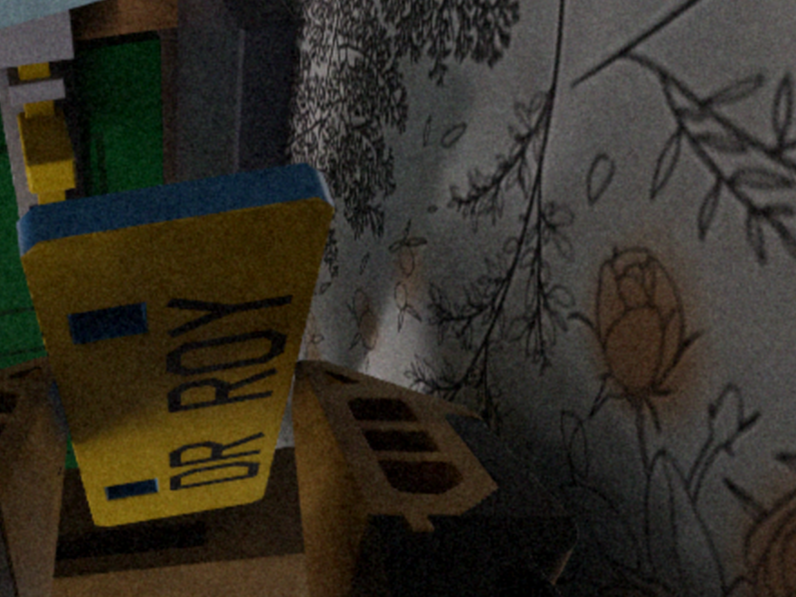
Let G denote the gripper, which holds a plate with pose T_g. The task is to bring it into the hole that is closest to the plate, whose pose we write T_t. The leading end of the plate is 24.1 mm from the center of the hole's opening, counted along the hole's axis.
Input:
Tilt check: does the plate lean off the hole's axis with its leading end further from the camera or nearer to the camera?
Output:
Further
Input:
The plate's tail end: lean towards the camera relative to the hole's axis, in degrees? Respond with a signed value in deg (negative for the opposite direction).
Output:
+11.7
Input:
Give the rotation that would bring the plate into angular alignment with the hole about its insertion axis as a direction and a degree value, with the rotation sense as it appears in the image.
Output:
clockwise 3.0 deg
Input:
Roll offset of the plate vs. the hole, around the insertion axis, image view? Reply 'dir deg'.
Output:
ccw 3.0
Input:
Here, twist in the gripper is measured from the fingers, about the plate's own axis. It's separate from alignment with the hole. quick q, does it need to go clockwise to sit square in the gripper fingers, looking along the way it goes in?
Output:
yes
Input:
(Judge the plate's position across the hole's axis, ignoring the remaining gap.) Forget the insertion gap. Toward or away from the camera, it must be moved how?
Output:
Away from the camera
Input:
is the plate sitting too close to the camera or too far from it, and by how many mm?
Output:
too close to the camera, 2.4 mm
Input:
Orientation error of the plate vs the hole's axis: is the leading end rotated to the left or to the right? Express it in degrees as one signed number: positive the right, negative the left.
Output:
+0.9
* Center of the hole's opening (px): (127, 540)
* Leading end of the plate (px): (177, 502)
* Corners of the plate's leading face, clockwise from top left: (97, 503), (251, 477), (257, 501), (101, 528)
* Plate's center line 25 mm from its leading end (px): (176, 467)
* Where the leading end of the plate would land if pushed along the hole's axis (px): (177, 546)
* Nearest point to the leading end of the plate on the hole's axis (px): (124, 496)
